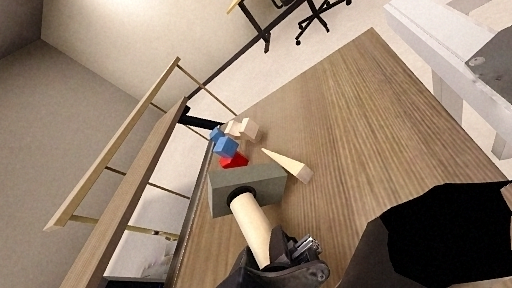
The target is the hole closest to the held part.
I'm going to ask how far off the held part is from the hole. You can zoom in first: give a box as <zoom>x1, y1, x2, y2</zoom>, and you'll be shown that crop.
<zoom>200, 170, 300, 270</zoom>
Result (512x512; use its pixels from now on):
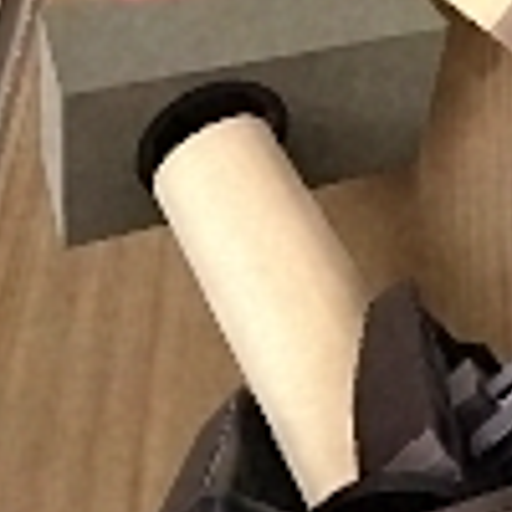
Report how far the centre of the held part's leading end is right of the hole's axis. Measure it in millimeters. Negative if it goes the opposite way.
-2.0
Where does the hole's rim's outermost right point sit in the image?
[273, 114]
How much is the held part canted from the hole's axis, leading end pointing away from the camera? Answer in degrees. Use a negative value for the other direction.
-15
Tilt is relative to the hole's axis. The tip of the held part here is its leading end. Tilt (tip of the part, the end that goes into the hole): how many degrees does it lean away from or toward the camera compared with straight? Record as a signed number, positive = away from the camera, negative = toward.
-15°
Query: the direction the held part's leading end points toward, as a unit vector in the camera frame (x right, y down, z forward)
[-0.50, -0.60, 0.62]
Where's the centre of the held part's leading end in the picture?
[211, 157]
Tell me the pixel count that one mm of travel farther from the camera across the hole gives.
2.9
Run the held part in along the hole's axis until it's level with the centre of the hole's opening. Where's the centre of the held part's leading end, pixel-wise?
[205, 143]
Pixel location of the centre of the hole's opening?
[215, 143]
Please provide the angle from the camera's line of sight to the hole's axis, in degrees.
48 deg
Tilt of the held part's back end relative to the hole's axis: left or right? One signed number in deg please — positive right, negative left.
+5
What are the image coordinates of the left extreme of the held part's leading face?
[153, 192]
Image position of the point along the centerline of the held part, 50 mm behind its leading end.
[325, 363]
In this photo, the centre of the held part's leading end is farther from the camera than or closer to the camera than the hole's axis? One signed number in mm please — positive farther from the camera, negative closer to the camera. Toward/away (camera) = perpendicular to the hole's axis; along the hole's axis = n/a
-1.7
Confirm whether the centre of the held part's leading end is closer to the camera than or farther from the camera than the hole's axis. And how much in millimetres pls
closer, 1.7 mm
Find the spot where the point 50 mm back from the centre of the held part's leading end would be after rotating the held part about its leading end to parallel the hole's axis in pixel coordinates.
[294, 351]
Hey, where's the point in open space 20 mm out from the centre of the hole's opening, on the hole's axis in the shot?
[243, 208]
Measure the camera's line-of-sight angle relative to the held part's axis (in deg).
64 deg
